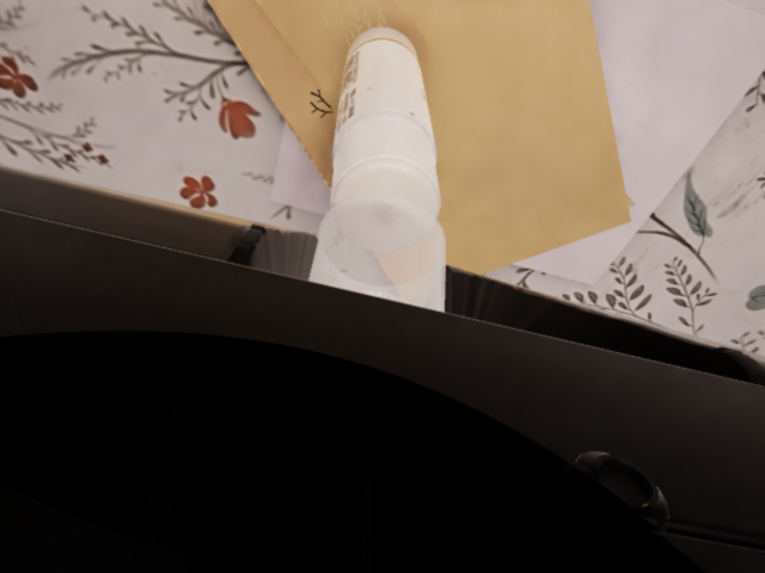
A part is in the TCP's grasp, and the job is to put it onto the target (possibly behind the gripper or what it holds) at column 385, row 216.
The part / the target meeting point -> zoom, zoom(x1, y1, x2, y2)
zoom(300, 140, 480, 320)
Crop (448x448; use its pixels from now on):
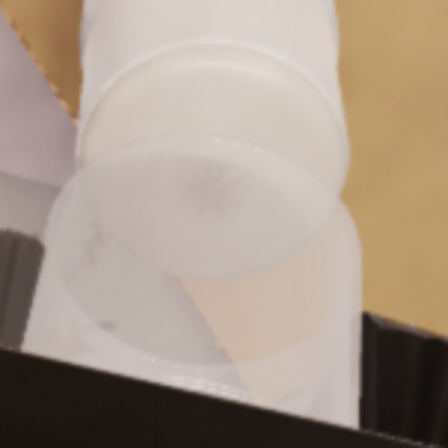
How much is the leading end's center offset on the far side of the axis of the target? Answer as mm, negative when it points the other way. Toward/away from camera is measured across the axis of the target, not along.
3.7
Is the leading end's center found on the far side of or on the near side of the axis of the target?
far side
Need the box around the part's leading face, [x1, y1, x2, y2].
[45, 131, 360, 368]
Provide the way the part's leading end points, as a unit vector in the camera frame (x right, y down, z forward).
[0.08, -0.73, 0.68]
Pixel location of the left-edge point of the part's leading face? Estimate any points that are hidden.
(46, 254)
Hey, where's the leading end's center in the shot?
(202, 261)
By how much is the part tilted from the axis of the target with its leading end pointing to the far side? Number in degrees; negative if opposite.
-4.5
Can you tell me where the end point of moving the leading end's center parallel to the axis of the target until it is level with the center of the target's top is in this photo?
(201, 227)
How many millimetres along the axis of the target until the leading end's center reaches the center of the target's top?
4.7 mm
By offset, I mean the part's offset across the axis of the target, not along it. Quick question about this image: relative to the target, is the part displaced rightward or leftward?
It's displaced leftward.
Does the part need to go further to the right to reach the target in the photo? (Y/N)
Y
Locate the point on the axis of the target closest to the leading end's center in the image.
(213, 223)
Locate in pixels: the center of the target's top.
(212, 190)
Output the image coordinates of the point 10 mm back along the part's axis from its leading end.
(191, 348)
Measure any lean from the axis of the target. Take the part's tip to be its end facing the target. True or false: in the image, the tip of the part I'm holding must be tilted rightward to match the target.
False
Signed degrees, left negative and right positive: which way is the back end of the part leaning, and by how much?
-5.2°
